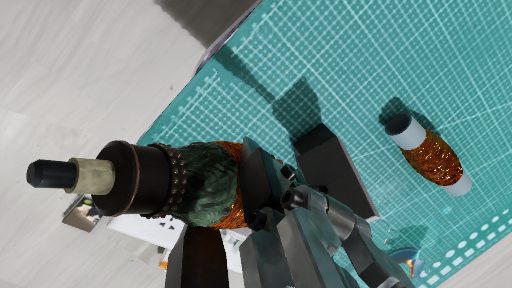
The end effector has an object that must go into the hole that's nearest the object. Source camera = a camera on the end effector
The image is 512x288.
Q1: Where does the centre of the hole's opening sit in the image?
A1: (322, 189)
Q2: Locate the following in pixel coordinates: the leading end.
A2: (315, 189)
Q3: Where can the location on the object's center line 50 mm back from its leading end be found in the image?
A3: (276, 187)
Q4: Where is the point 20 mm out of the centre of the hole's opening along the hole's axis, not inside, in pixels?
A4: (312, 185)
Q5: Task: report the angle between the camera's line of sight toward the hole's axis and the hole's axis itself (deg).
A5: 19°
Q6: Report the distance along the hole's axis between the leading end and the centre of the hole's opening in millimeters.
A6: 2.4 mm
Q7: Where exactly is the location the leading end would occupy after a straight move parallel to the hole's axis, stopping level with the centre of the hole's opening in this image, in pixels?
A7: (316, 190)
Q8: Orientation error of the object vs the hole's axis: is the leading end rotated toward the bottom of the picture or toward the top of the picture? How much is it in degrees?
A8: Up, 8°
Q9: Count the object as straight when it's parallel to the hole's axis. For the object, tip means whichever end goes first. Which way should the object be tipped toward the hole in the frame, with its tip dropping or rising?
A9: dropping
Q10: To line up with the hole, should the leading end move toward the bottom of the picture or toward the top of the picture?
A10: Up
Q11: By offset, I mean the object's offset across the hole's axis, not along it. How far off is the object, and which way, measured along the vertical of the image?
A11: 1.6 mm toward the bottom
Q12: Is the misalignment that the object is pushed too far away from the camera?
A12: Yes
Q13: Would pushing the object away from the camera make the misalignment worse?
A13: Yes
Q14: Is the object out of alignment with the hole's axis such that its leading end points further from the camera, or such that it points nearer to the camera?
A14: Nearer
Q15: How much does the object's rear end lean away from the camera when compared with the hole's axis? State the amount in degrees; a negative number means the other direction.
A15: 3
